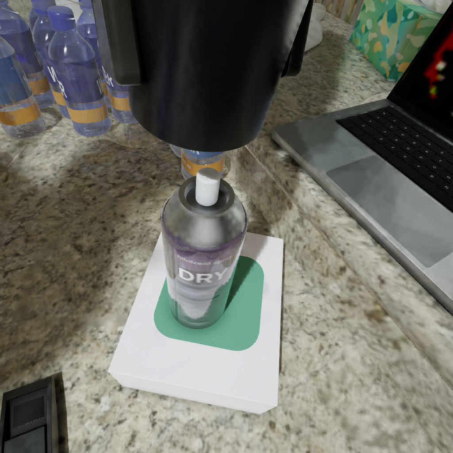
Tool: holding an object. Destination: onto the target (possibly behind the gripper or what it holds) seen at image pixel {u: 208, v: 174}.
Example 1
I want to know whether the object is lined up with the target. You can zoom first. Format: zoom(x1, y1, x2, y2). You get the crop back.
zoom(80, 0, 330, 250)
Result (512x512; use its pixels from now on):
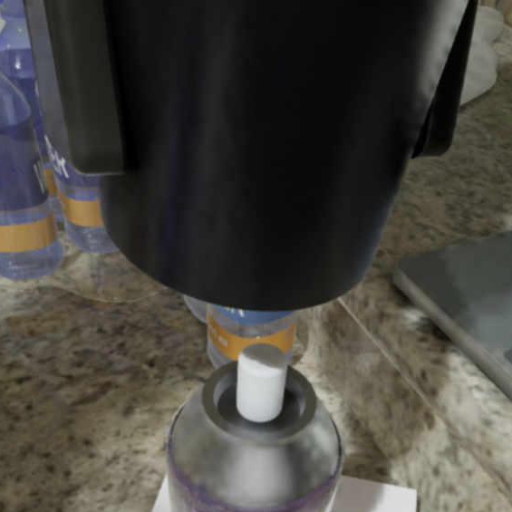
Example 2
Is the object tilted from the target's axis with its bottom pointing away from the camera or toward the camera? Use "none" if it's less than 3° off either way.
Away
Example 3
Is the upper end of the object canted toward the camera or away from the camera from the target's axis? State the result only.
Toward
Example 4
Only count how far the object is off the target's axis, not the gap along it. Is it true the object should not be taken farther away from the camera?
No
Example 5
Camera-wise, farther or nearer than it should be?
Nearer
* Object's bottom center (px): (243, 217)
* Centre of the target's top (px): (263, 356)
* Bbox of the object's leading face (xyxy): [99, 141, 374, 312]
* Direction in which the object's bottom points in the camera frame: [-0.21, 0.55, 0.81]
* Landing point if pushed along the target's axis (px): (237, 363)
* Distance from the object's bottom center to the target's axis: 6.7 mm
